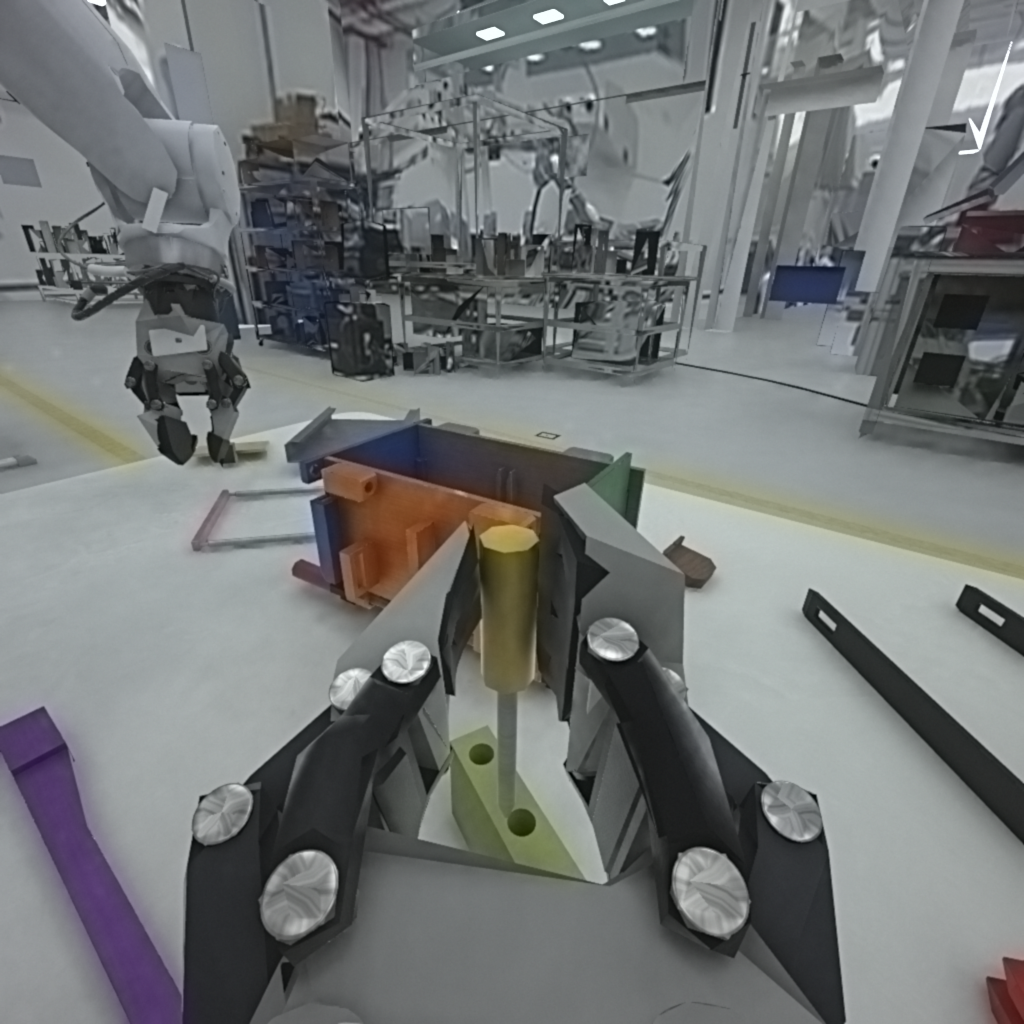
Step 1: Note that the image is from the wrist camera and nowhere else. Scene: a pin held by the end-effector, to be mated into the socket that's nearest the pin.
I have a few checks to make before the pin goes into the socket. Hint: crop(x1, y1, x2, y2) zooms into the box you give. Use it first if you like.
crop(400, 740, 590, 930)
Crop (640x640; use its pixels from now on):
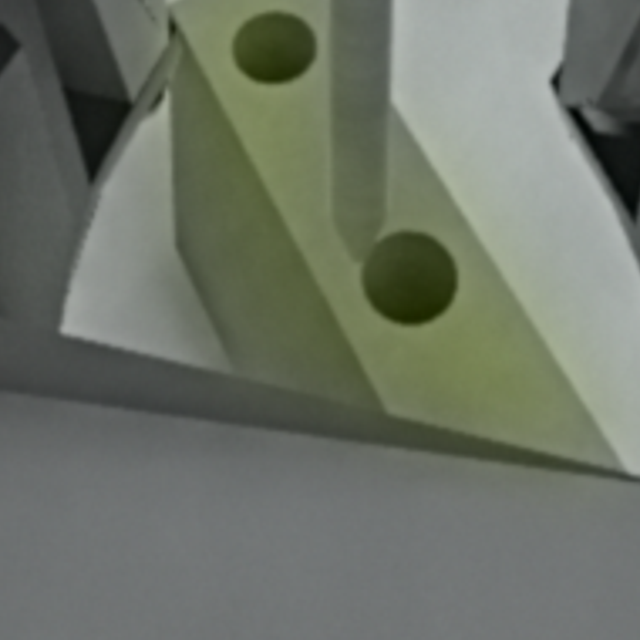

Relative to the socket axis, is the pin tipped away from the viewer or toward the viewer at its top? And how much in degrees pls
0.9° away

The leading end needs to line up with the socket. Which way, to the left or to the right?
Right

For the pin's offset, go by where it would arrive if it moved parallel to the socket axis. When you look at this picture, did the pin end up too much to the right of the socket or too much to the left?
left

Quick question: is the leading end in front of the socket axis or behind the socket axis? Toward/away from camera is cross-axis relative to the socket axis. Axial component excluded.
In front

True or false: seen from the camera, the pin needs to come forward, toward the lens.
False
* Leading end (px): (357,255)
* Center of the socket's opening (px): (409,277)
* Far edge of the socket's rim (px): (411,230)
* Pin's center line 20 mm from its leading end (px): (359,114)
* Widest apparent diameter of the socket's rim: 99 px
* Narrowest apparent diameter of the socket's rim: 94 px
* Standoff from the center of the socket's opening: 13 mm
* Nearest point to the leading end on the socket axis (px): (414,194)
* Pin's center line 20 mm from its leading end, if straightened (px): (362,117)
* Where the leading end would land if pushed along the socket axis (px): (355,338)
